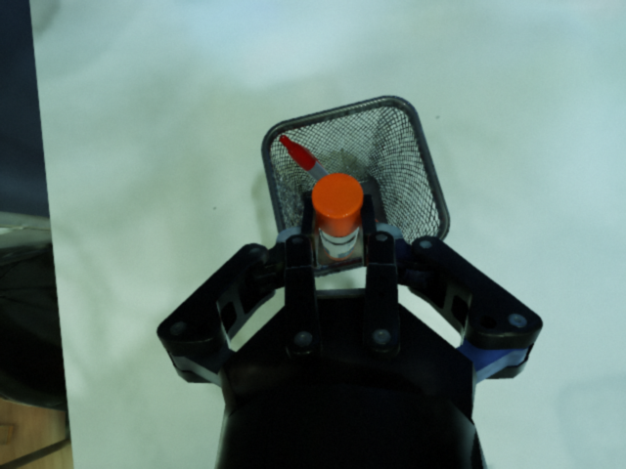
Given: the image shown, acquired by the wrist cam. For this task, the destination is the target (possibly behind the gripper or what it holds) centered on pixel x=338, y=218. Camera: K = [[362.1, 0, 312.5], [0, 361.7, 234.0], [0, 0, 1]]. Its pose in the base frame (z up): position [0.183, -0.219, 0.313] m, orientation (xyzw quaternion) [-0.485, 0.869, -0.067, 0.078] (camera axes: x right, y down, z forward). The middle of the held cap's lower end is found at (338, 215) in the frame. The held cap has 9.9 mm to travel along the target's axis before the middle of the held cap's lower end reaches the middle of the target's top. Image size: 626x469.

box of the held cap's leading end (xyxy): [315, 194, 362, 236]
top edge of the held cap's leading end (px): (338, 194)
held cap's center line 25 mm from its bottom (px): (337, 194)
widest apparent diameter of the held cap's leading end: 47 px
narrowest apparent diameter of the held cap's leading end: 42 px
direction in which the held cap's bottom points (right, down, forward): [0.09, 0.38, 0.92]
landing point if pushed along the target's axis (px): (338, 219)
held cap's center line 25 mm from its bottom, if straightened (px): (338, 203)
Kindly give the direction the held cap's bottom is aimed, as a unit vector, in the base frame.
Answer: [-0.18, 0.08, -0.98]
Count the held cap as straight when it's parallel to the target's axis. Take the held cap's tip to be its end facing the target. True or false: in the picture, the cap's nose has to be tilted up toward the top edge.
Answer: True
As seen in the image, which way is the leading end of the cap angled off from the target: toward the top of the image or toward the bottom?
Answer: bottom
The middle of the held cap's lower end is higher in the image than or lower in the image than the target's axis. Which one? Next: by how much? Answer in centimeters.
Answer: lower, 0.05 cm
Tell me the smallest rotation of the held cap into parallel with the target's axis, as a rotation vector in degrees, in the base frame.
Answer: [-5, -10, 0]
